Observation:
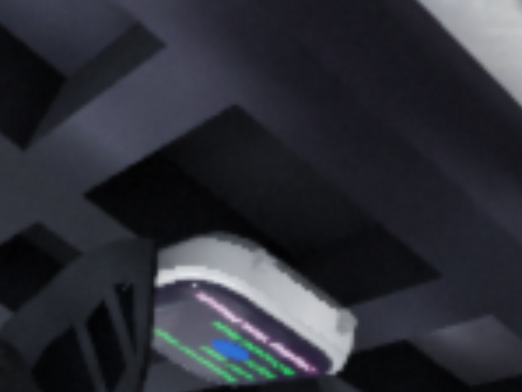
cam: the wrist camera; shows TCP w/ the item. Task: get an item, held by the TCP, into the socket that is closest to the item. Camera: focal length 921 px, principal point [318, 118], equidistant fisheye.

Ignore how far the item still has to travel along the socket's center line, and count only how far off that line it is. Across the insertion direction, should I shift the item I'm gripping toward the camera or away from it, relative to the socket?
I should shift it away from the camera.
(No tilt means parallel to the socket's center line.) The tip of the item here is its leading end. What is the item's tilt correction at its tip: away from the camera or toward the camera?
The tip needs 5° away from the camera.
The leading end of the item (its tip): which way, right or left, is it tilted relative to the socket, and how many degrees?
Right, 2°
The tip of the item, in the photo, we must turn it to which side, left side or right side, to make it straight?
left
